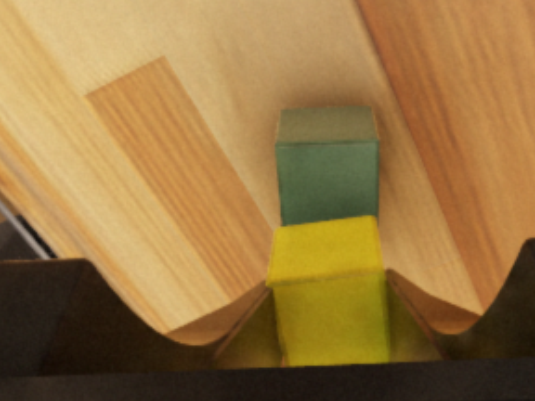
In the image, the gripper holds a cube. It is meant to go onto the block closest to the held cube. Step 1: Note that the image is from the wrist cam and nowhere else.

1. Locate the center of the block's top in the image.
(330, 232)
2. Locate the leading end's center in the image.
(331, 264)
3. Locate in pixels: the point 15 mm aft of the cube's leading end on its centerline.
(332, 294)
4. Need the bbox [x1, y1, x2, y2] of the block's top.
[273, 140, 380, 310]
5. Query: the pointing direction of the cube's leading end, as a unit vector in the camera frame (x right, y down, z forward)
[-0.01, -0.49, 0.87]
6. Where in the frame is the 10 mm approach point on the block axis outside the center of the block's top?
(330, 251)
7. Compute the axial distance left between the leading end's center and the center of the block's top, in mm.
14.8
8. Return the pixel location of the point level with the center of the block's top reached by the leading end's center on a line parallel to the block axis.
(331, 237)
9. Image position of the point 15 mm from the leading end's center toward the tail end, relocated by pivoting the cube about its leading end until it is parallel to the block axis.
(332, 297)
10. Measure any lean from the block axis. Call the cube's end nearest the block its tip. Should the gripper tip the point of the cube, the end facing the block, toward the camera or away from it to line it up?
Toward the camera
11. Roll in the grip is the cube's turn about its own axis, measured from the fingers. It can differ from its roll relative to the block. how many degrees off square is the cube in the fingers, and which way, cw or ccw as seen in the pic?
5° ccw
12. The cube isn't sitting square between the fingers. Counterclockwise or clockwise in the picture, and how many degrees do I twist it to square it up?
Clockwise, 5°
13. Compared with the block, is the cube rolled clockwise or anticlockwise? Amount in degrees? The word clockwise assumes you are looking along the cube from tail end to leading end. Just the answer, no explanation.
6° anticlockwise
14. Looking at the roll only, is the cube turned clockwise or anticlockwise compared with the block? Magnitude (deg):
6° anticlockwise
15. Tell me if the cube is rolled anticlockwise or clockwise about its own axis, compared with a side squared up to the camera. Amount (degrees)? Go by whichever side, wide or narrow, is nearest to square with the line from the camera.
7° anticlockwise
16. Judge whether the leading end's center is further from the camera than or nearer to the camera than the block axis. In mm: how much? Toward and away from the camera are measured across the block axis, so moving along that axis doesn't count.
1.6 mm further
